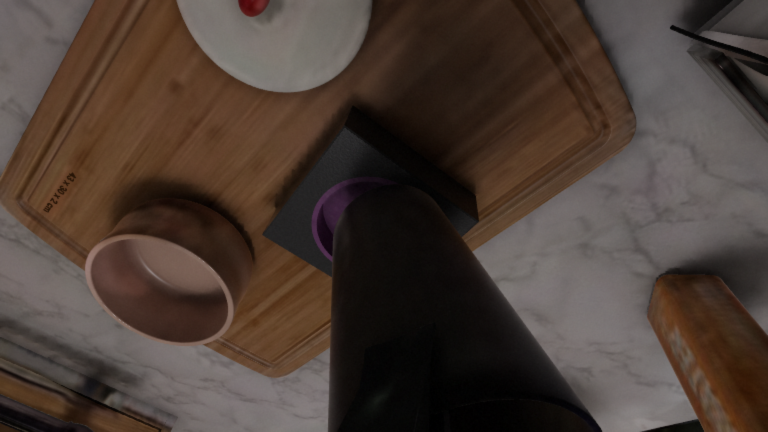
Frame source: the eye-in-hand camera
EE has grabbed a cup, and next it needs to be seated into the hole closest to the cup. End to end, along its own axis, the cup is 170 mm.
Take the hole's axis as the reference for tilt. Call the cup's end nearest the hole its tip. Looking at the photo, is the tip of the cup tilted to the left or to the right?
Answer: To the left.
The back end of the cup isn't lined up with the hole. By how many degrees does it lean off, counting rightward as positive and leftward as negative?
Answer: +12°
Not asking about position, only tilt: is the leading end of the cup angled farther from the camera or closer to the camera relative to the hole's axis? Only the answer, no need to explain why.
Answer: Farther
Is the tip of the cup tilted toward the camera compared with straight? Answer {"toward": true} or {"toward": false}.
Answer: {"toward": false}
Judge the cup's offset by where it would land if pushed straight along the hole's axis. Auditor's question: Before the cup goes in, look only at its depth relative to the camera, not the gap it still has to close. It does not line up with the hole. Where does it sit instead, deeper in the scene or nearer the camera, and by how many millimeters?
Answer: Nearer the camera, 13 mm
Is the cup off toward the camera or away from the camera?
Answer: toward the camera
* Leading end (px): (389, 235)
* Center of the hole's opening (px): (369, 229)
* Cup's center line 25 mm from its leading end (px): (395, 256)
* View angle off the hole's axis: 36°
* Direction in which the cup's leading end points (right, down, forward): [-0.14, -0.44, 0.88]
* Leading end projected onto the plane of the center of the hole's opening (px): (391, 217)
